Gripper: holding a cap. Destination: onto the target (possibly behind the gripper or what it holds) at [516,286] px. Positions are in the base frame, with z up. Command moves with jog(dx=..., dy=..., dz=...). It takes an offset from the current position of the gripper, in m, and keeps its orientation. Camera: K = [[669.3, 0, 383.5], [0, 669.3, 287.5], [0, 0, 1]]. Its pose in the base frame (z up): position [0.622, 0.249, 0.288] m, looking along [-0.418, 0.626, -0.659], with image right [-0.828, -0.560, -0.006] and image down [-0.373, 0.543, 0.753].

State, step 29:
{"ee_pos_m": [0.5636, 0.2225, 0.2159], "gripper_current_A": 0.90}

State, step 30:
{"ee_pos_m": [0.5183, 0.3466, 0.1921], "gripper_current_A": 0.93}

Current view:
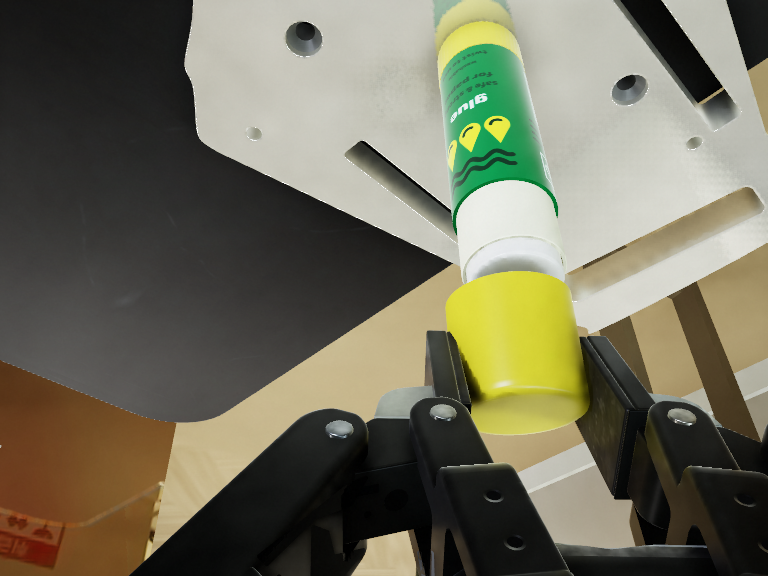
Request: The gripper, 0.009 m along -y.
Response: jog(dx=0.0000, dy=-0.0090, dz=0.0000)
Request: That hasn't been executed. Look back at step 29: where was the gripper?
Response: [0.5636, 0.2225, 0.2159]
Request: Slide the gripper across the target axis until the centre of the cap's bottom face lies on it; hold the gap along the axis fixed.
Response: jog(dx=-0.0017, dy=-0.0022, dz=0.0000)
